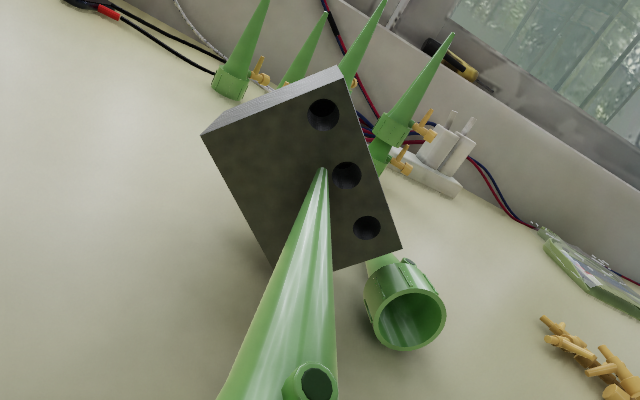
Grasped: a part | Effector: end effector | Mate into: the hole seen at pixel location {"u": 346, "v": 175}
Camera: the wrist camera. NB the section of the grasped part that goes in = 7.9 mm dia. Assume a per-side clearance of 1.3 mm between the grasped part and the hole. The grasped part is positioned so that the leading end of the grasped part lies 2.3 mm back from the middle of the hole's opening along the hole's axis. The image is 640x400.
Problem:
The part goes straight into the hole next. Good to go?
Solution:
Not yet. Swing the part's rear end 8 deg right and 8 deg toward the camera, pivoting on its leading end. Move the part 7.9 mm right and 4.1 mm away from the camera. Then push it straight in.

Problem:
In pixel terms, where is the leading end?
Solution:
(322, 170)

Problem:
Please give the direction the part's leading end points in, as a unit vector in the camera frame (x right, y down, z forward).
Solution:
[0.10, -0.57, 0.81]

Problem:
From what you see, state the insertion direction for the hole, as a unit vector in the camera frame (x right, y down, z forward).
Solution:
[-0.02, -0.43, 0.90]

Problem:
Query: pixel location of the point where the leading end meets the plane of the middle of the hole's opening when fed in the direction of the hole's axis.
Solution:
(322, 168)

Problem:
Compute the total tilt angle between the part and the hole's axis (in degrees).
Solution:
12 deg

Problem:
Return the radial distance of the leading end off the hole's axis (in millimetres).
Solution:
8.9 mm
